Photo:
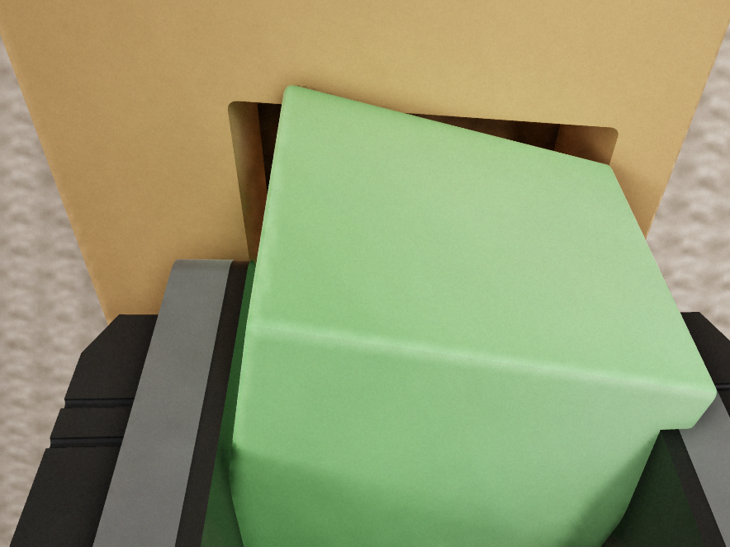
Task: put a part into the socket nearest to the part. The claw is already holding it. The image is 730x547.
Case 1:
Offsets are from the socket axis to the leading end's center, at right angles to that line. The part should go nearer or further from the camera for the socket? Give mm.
Further, 2.3 mm.
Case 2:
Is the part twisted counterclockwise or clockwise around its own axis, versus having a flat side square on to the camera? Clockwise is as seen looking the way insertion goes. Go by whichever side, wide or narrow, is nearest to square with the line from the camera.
Clockwise
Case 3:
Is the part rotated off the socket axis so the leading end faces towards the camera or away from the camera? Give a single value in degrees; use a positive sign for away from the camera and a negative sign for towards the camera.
+4
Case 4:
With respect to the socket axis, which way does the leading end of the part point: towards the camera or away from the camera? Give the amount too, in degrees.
4° away
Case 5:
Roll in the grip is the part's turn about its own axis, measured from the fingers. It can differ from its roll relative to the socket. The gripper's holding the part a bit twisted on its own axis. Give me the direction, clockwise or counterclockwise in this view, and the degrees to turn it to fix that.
Counterclockwise, 12°
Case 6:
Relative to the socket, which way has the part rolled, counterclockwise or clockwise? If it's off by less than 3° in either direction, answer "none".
Clockwise
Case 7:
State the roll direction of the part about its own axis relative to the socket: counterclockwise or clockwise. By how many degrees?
11° clockwise
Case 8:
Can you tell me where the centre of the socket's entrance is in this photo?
(420, 264)
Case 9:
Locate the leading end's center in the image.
(419, 259)
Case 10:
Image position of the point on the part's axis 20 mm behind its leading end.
(431, 376)
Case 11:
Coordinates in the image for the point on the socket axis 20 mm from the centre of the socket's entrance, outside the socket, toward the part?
(432, 387)
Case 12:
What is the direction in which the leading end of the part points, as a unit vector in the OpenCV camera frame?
[-0.14, -0.71, 0.69]
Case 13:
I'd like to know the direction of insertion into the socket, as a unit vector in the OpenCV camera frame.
[-0.13, -0.76, 0.63]
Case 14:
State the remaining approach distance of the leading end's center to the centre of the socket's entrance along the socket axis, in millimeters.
1.7 mm
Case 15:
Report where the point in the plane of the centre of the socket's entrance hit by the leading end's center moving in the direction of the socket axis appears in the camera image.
(419, 250)
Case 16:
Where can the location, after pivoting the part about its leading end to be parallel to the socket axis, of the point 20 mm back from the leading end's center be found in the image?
(431, 386)
